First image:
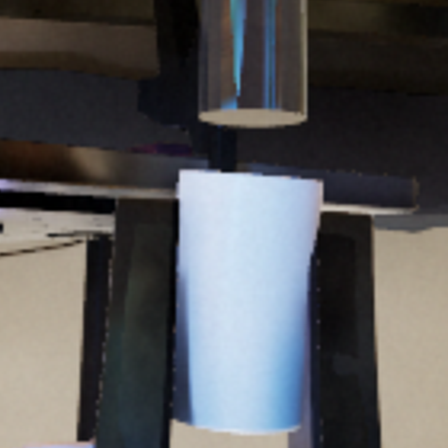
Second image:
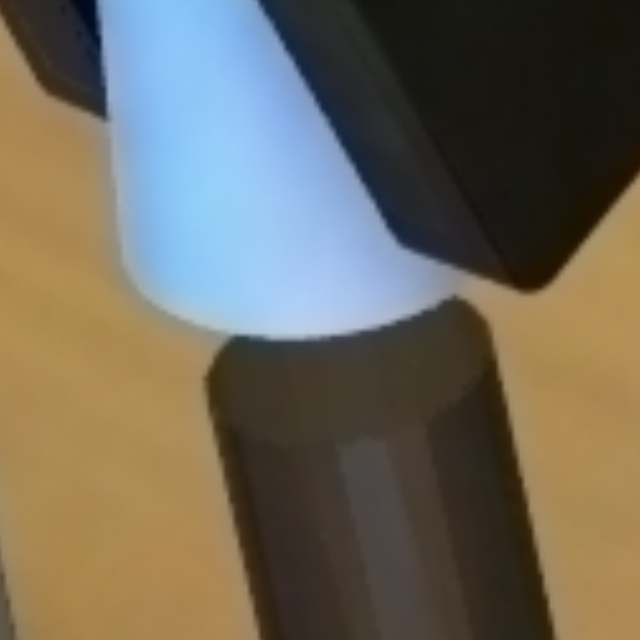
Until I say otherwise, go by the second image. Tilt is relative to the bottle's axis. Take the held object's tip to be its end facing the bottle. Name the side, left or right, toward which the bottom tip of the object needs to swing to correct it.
right
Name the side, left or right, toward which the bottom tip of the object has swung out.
left
